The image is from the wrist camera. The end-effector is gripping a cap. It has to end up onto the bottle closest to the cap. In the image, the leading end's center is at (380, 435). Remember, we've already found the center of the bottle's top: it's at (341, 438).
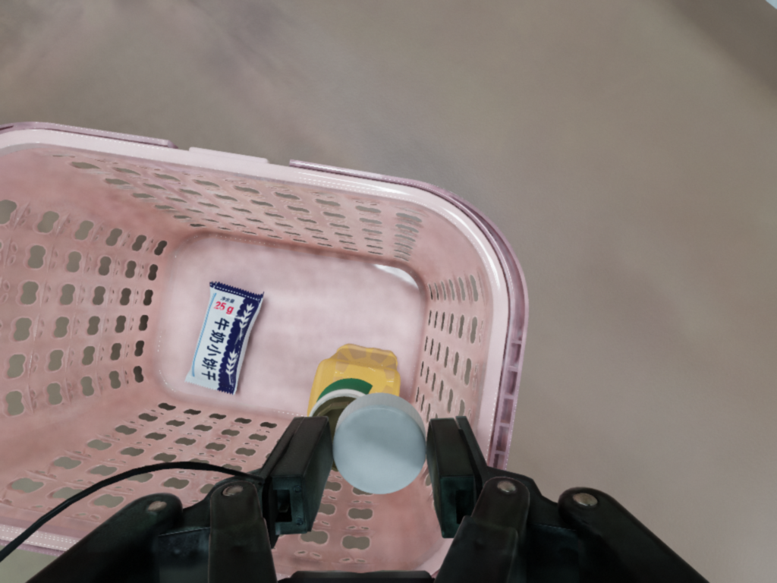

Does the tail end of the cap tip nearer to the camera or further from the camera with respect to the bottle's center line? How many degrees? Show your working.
Leading end at (380, 435)
10 mm back along its center line: (379, 447)
If it were straight, that would be at (379, 444)
The difference has a component of 3.6 px further from the camera
At about 2.49 px/mm, that's 3.6 / 2.49 = 1.4 mm
Its tail end leans asin(1.4 / 10) = 8° that way, so its leading end points nearer to the camera
Final answer: further, 8 degrees
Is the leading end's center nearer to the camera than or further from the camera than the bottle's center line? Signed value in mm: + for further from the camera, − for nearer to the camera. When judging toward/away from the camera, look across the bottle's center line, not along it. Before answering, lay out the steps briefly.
Leading end at (380, 435), bottle at (341, 438)
Gap along the axis ≈ 26.6 mm
Pushed straight on, it lands at (382, 417)
Its miss has a component of 30.5 px nearer to the camera
Scale that way ≈ 2.01 px/mm
Offset = 30.5 / 2.01 = 15.2 mm
Final answer: -15.2
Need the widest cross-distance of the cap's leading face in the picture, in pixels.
90 px
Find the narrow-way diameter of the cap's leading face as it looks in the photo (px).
85 px
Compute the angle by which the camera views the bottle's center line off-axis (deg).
21 degrees
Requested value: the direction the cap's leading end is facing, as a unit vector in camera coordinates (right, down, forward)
[0.02, -0.12, 0.99]
